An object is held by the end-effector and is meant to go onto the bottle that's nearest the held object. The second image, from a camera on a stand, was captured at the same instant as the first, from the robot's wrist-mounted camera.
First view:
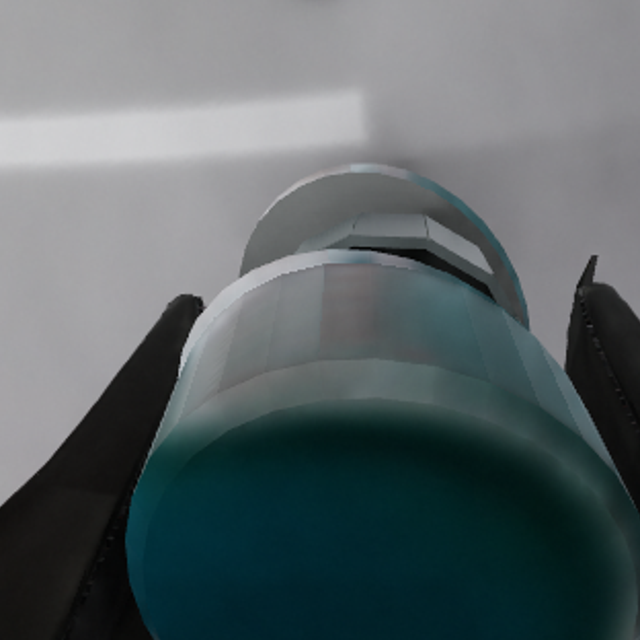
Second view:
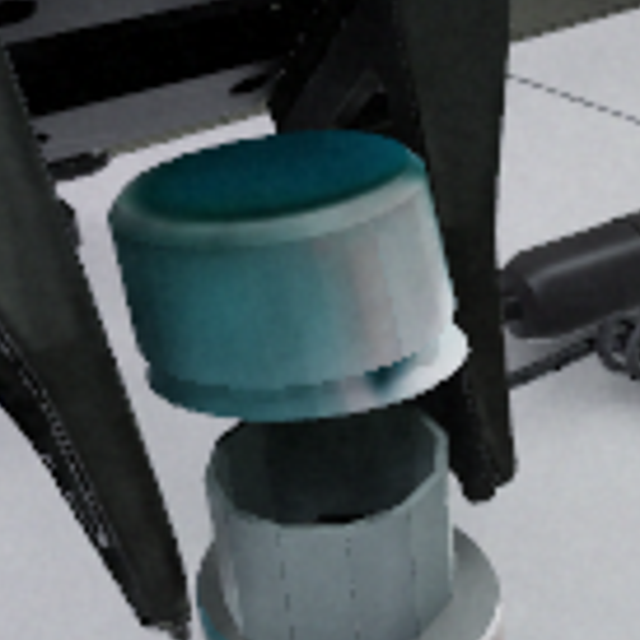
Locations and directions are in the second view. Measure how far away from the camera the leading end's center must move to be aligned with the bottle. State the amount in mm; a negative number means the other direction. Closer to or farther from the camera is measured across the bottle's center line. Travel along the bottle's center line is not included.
-4

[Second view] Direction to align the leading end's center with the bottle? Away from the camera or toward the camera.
Toward

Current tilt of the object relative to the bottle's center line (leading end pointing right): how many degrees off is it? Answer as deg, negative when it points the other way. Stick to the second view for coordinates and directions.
2

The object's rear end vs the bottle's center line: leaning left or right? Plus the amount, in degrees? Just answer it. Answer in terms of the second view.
Left, 2°

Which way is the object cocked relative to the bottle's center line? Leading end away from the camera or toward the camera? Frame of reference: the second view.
Toward

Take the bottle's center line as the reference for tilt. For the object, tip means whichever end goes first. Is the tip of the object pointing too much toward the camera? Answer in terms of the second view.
Yes
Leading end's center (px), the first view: x=378, y=460
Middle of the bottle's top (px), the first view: x=385, y=374
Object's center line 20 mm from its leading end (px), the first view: x=366, y=600
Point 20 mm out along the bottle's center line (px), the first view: x=380, y=444
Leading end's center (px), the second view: x=303, y=353
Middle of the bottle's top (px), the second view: x=326, y=456
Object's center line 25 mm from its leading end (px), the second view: x=271, y=161
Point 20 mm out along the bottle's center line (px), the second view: x=310, y=319
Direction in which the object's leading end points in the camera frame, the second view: [0.13, 0.95, 0.30]
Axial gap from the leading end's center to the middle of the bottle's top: 13 mm
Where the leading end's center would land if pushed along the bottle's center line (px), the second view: x=313, y=437
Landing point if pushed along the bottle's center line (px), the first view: x=381, y=415

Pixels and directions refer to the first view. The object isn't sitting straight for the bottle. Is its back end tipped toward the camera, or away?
Away

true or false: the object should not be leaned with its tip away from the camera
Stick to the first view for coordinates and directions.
false
